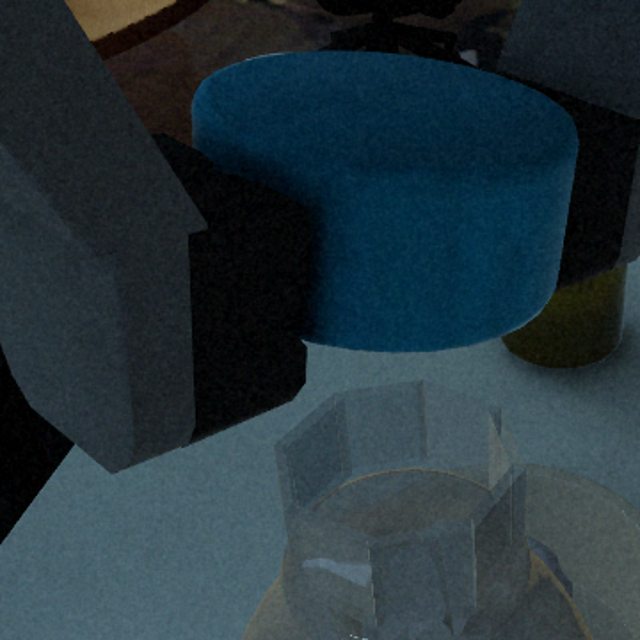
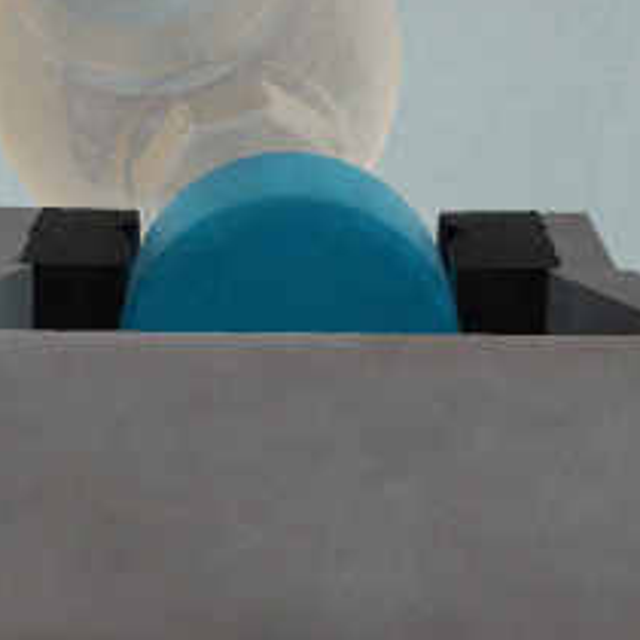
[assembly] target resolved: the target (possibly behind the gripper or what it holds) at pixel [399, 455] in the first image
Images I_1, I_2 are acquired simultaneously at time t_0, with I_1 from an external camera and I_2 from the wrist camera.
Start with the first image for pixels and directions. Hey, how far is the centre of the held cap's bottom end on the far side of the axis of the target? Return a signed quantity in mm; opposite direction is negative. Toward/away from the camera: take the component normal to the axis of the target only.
-0.3
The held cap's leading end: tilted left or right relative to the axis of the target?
Left
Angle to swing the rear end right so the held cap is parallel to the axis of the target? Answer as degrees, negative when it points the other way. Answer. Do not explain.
-7
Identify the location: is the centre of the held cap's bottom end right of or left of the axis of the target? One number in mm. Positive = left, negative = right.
+0.3
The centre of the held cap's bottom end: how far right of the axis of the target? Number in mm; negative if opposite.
-0.3
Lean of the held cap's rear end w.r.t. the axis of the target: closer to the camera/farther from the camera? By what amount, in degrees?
Farther, 4 degrees
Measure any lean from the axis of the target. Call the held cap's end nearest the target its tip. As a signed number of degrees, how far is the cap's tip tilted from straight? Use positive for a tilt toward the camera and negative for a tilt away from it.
+4°
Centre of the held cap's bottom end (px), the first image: x=381, y=267
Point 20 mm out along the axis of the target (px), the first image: x=386, y=287
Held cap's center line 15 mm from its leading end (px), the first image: x=391, y=100
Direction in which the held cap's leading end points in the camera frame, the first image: [-0.13, 0.85, 0.51]
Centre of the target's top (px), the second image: x=252, y=217
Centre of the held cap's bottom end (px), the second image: x=287, y=301
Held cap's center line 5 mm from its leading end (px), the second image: x=288, y=322
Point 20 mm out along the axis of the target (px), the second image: x=279, y=292
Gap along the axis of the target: 22.2 mm
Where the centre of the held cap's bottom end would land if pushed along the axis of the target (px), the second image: x=256, y=217
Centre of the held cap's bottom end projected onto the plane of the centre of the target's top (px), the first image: x=396, y=457
